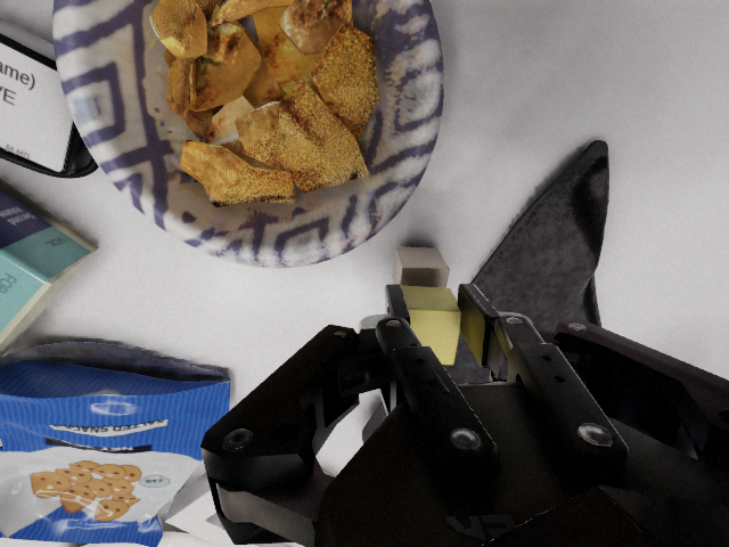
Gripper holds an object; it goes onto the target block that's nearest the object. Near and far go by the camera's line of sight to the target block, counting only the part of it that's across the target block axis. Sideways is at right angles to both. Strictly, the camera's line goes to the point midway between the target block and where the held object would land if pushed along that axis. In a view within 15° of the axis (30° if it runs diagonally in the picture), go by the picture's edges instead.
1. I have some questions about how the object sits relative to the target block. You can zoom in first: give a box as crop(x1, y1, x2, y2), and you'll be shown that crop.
crop(360, 240, 490, 370)
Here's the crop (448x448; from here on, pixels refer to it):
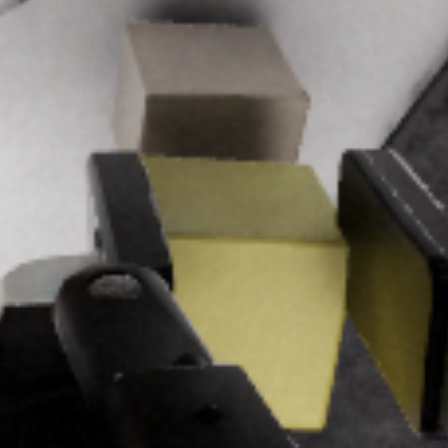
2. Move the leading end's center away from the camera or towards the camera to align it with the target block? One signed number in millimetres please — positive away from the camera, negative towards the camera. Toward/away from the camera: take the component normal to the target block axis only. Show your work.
Leading end at [205, 244], target block at [219, 155]
Gap along the axis ≈ 12.9 mm
Pushed straight on, it lands at [188, 201]
Its miss has a component of 30.8 px away from the camera
Scale that way ≈ 5.17 px/mm
Offset = 30.8 / 5.17 = 6.0 mm
Answer: -6.0
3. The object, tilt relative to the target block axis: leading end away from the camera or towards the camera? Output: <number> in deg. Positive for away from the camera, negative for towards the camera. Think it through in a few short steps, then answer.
If it were straight, the object would be seen about 36° from end-on
It's seen about 28° from end-on
Its back end leans 36 - 28 = 8° towards the camera, so its leading end points away from the camera
Answer: 8
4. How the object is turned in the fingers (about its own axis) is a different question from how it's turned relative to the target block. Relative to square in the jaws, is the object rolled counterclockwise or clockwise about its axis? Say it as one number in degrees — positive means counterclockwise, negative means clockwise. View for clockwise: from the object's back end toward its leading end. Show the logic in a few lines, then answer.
Across its leading end, its midline runs from [110, 239] to [299, 248]
Square in the fingers, that would run from [110, 248] to [300, 240]
So it's rolled about 6° clockwise
Answer: -6
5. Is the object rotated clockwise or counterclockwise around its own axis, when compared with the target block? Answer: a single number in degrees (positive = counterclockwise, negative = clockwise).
0
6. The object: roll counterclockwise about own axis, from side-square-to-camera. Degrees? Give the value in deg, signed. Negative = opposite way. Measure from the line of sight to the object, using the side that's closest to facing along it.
-26
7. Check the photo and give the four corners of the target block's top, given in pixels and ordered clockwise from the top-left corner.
[146, 91], [313, 97], [288, 215], [129, 210]
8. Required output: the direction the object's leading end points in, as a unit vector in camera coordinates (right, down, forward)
[-0.03, -0.34, 0.94]
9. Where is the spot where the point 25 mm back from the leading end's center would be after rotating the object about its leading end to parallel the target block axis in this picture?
[244, 343]
